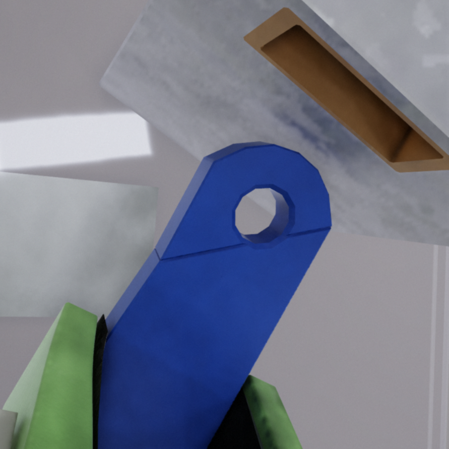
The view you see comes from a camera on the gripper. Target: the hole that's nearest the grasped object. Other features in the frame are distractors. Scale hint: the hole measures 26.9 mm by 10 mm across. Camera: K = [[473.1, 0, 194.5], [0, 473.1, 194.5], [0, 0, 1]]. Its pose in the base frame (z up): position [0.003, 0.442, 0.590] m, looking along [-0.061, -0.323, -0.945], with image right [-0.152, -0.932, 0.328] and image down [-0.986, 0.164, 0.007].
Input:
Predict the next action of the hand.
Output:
Tilt the grasped object's back end 13° nearer to the camera, pivoting on its leading end. Move the grasped object 3.6 mm to the right and 17.8 mm nearer to the camera. Then guide it straight in.
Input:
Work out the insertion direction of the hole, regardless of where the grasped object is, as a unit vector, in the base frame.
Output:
[0.72, -0.69, 0.00]
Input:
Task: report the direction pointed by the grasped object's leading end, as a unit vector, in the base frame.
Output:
[0.77, -0.60, 0.20]
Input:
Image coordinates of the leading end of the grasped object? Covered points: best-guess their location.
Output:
(292, 151)
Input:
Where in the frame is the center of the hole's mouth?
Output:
(350, 102)
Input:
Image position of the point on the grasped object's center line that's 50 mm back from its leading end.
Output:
(144, 397)
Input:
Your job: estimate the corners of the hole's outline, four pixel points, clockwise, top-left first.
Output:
(259, 48), (297, 23), (445, 158), (390, 162)
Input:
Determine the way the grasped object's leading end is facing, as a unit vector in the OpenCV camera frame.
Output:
[0.51, -0.86, -0.05]
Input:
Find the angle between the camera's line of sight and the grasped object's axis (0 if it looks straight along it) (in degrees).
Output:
82°
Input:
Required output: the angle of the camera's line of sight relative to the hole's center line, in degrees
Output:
61°
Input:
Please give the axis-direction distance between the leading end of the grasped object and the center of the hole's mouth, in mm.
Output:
3.4 mm
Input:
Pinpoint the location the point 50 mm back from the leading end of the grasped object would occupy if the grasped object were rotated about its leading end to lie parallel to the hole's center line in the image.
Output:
(128, 419)
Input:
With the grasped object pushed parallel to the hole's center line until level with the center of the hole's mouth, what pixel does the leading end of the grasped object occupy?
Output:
(302, 135)
